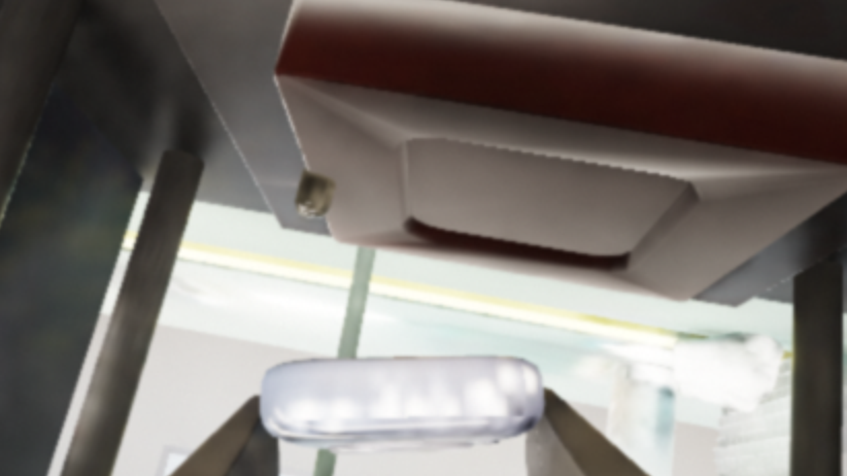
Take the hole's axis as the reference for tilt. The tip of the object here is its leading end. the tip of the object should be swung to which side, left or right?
right
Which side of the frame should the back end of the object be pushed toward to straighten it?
Left
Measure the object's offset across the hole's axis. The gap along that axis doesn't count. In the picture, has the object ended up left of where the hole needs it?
Yes
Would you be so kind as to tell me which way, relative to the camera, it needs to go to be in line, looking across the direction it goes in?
Away from the camera
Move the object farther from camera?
Yes
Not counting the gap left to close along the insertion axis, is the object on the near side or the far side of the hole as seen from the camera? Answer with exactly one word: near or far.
near
